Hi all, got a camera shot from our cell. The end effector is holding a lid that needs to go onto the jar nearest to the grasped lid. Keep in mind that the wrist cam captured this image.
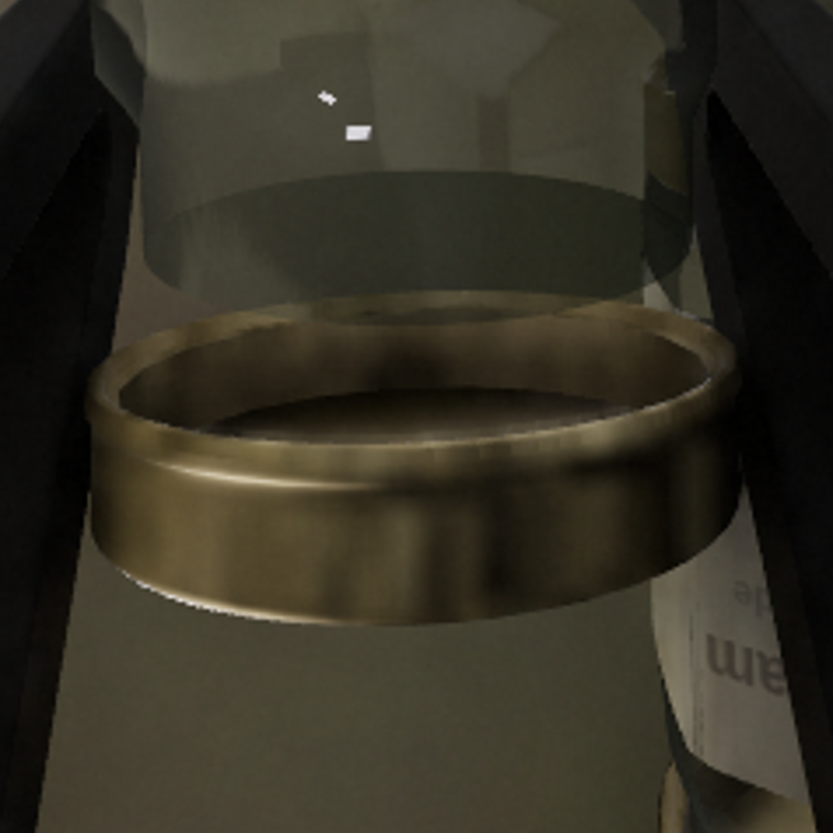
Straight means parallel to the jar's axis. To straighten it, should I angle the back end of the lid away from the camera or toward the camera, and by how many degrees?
Away from the camera, 7 degrees
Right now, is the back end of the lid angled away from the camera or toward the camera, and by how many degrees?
Toward the camera, 7 degrees
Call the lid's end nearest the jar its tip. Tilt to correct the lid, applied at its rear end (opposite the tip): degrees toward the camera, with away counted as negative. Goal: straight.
-7°
